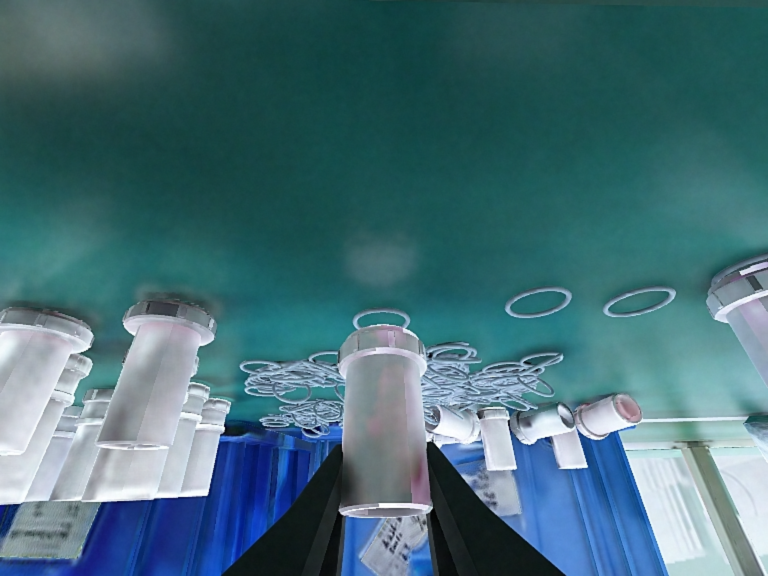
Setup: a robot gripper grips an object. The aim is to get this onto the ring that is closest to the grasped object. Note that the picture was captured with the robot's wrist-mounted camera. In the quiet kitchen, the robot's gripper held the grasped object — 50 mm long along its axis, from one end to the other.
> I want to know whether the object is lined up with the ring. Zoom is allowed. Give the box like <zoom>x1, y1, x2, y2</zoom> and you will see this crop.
<zoom>220, 180, 610, 570</zoom>
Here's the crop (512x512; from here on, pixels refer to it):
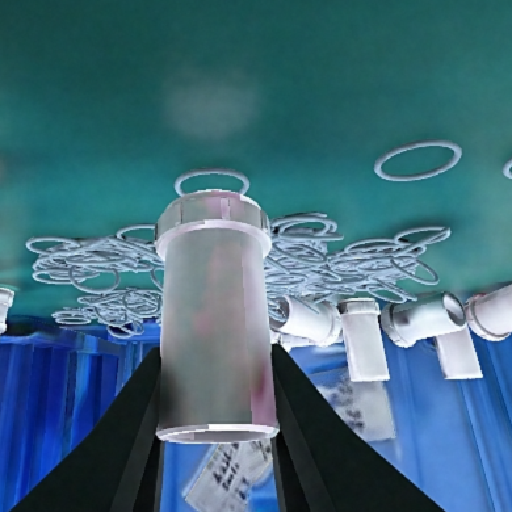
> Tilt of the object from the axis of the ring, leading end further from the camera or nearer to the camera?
further
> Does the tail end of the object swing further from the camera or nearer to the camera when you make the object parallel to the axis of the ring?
further
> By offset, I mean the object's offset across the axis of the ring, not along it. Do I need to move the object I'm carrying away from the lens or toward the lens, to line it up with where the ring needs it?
I need to move it away from the lens.
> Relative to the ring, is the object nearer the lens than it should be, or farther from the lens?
Nearer
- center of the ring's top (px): (211, 188)
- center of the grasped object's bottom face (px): (212, 215)
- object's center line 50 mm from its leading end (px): (217, 434)
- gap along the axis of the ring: 15 mm
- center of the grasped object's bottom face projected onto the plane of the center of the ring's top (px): (211, 166)
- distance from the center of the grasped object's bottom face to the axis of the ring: 15 mm
